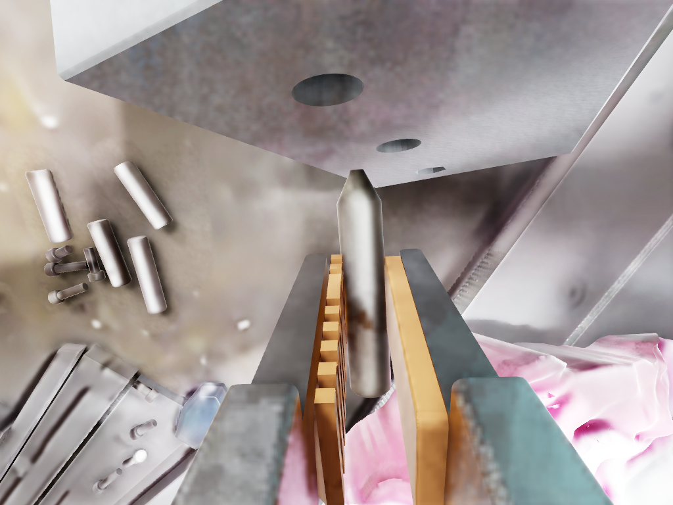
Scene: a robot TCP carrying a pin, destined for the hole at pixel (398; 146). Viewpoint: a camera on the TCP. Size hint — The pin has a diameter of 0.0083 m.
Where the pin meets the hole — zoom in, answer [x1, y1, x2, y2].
[240, 80, 540, 380]
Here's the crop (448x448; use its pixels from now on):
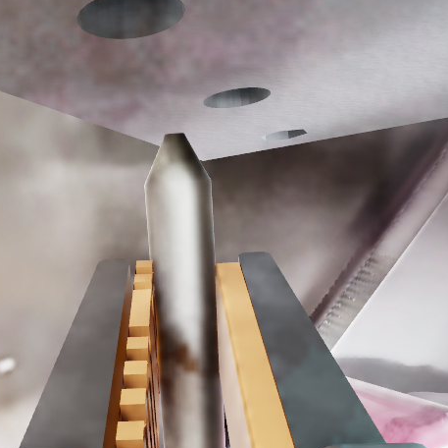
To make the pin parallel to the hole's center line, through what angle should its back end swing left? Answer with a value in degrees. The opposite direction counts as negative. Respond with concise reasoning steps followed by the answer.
Leading end at (174, 133)
30 mm back along its center line: (189, 364)
If it were straight, that would be at (198, 374)
The difference has a component of 10.8 px left
At about 7.78 px/mm, that's 10.8 / 7.78 = 1.4 mm
Its back end leans asin(1.4 / 30) = 3° that way, so its leading end points right
Final answer: -3
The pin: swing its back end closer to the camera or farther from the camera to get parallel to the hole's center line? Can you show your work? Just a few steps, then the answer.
If it were straight, the pin would be seen about 78° from end-on
It's seen about 87° from end-on
Its back end leans 87 - 78 = 9° farther from the camera, so its leading end points closer to the camera
Final answer: closer
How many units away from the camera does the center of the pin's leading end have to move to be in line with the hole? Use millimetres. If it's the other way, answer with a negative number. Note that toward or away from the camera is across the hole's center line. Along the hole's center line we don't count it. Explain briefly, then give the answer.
Leading end at (174, 133), hole at (236, 98)
Gap along the axis ≈ 5.4 mm
Pushed straight in, it lands at (170, 90)
Its miss has a component of 16.7 px closer to the camera
Scale that way ≈ 2.17 px/mm
Offset = 16.7 / 2.17 = 7.7 mm
Final answer: 7.7
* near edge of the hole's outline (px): (237, 88)
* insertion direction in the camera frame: [-0.10, -0.99, 0.00]
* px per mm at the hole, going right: 7.5
